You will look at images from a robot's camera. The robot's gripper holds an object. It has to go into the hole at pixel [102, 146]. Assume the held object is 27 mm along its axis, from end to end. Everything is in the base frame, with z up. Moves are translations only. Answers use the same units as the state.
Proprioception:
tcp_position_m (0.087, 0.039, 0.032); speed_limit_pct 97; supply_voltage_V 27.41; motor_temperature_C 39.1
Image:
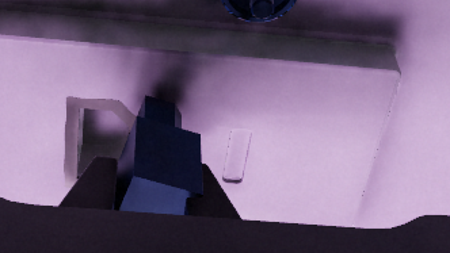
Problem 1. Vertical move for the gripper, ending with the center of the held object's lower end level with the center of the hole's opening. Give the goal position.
(0.087, 0.039, 0.030)

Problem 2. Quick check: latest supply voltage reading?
27.41 V
